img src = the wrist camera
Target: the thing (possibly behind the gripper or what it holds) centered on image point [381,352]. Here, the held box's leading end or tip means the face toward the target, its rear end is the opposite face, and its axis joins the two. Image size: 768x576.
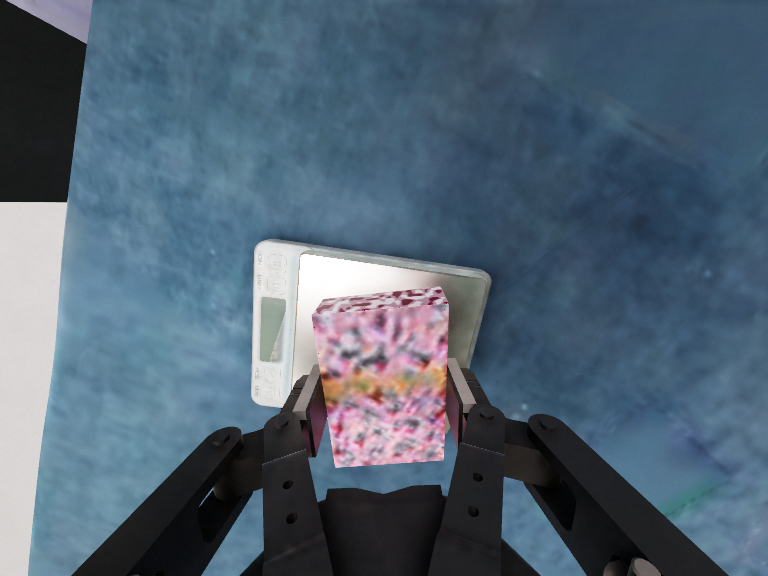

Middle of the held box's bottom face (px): (385, 371)
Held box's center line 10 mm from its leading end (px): (385, 384)

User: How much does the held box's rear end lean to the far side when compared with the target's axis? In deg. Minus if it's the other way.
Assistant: 6

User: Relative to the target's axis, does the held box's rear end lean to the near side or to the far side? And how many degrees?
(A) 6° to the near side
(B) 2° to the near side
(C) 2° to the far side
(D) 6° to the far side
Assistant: D

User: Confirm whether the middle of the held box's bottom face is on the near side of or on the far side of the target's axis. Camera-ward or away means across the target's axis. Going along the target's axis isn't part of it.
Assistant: Far side

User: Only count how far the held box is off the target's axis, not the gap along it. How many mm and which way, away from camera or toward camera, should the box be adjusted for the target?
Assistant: 3.9 mm toward the camera.
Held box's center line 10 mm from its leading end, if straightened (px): (385, 382)
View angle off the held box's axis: 39°

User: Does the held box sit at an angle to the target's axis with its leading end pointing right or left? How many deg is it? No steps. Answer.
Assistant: Left, 1°
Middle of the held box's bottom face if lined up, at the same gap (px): (380, 364)
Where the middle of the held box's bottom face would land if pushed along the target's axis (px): (385, 358)

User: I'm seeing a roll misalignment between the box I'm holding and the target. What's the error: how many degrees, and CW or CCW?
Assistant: 12° CCW
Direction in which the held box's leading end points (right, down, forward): [-0.01, -0.38, 0.92]

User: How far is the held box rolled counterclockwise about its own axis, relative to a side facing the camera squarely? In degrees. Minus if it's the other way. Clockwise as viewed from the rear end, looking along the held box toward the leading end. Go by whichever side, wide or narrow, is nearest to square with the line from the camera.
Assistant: 3
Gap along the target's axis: 13.1 mm
